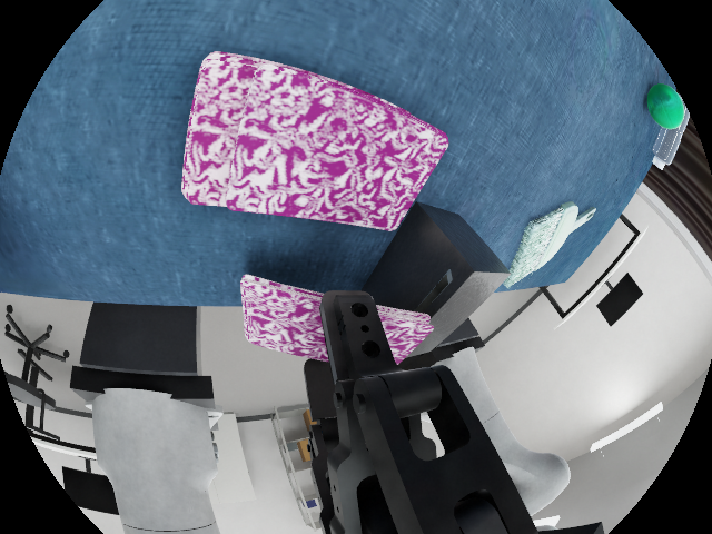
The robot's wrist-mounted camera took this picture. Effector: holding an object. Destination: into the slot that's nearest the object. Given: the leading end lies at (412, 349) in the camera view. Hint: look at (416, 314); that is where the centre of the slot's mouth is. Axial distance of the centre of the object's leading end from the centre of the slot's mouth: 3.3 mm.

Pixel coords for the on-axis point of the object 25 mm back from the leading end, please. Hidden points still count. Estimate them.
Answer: (369, 343)
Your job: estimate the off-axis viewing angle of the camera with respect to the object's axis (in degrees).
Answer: 65
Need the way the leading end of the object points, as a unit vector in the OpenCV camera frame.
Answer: [0.96, 0.23, 0.15]
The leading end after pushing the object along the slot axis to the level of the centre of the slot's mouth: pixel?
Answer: (416, 348)
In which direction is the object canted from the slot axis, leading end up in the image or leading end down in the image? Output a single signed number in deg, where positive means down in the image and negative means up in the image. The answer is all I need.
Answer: 18
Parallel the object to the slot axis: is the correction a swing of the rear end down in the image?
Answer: Yes
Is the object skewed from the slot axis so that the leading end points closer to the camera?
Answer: Yes
